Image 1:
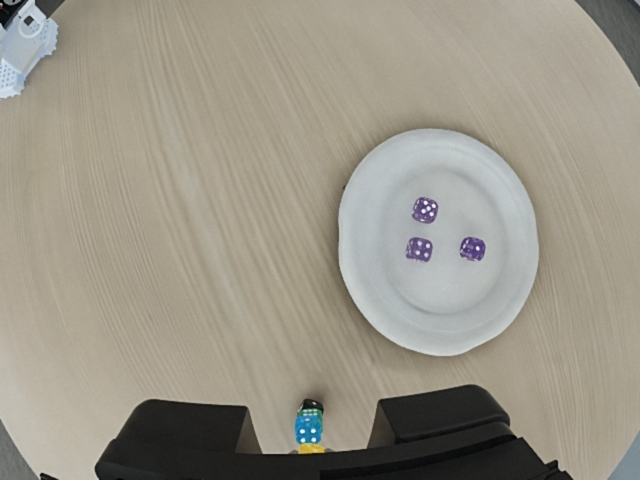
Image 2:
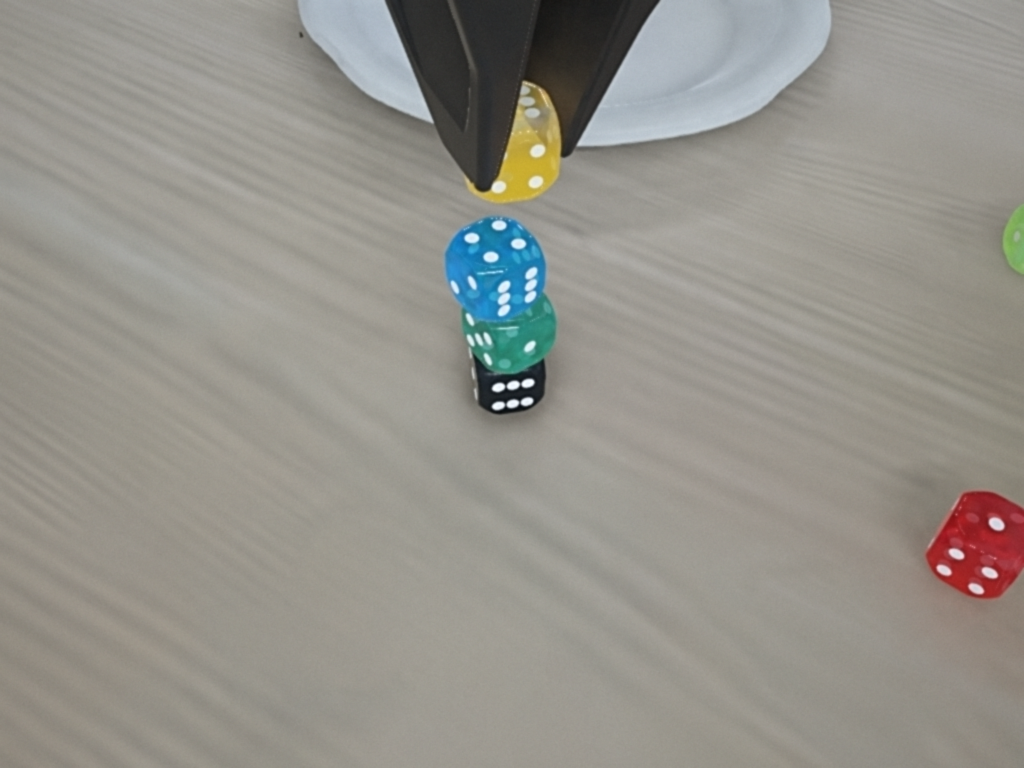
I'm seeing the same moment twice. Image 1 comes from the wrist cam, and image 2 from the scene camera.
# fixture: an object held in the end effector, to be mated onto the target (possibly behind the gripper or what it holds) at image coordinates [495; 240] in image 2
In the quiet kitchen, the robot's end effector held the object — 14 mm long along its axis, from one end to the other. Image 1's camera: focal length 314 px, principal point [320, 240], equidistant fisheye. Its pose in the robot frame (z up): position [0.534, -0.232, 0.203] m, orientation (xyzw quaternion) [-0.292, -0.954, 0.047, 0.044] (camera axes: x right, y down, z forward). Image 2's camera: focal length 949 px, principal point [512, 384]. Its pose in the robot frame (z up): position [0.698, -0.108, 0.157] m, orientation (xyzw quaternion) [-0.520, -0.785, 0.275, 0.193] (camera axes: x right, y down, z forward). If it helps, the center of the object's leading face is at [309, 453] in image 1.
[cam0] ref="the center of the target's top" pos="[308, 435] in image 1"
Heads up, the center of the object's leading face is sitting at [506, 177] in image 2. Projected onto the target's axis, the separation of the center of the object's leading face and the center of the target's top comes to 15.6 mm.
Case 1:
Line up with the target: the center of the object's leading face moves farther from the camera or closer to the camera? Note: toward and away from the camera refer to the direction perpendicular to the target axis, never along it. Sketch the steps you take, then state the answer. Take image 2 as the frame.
Image 2: leading end at [506, 177], target at [495, 240]
Image 1: leading end at [309, 453], target at [308, 435]
Let g be the gap along the axis, d the offset away from image 2's camera, and s the offset to the right in image 2
s ≈ 1.8 mm
In image 2 it looks 10.3 mm out along the axis: 0.74 g + 0.67 d = 10.3
In image 1 it looks 9.8 mm out along the axis: 0.49 g - 0.72 d + 0.5 s = 9.8
Solving: g = 15.5 mm, d = -1.8 mm
=> farther

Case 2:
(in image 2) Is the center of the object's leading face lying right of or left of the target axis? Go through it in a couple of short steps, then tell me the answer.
Leading end at [506, 177], target at [495, 240]
Gap along the axis ≈ 15.6 mm
Pushed straight on, it lands at [505, 248]
Its miss has a component of 10.0 px right
Scale that way ≈ 5.66 px/mm
Offset = 10.0 / 5.66 = 1.8 mm
=> right
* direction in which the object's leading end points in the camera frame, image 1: [-0.06, 0.11, 0.99]
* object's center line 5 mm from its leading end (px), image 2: [507, 152]
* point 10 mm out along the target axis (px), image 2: [495, 196]
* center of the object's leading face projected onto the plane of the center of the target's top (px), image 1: [309, 439]

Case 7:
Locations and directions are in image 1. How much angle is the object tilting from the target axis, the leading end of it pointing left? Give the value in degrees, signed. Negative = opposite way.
0

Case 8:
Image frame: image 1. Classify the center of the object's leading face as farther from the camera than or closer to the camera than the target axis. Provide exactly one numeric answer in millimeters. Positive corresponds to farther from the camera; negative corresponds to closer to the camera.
2.5

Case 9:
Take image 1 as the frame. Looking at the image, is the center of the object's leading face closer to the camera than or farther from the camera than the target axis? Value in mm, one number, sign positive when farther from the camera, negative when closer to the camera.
2.5
